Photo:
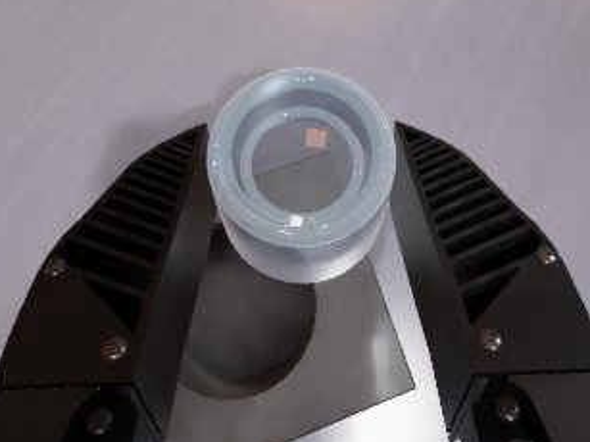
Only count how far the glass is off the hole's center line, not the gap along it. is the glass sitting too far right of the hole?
yes

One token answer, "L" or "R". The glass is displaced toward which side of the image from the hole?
R

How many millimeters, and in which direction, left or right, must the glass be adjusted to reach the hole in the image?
21 mm, left

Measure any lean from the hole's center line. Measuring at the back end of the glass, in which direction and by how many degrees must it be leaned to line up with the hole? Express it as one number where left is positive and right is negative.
-2°

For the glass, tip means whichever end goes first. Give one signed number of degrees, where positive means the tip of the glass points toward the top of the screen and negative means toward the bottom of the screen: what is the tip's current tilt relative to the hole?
-10

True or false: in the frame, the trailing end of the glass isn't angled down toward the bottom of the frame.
True

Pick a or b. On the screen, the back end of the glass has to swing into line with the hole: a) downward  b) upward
a

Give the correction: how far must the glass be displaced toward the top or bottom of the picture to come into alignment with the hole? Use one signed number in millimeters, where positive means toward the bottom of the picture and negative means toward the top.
+32 mm

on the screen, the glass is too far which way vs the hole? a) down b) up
b

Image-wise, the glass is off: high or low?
High
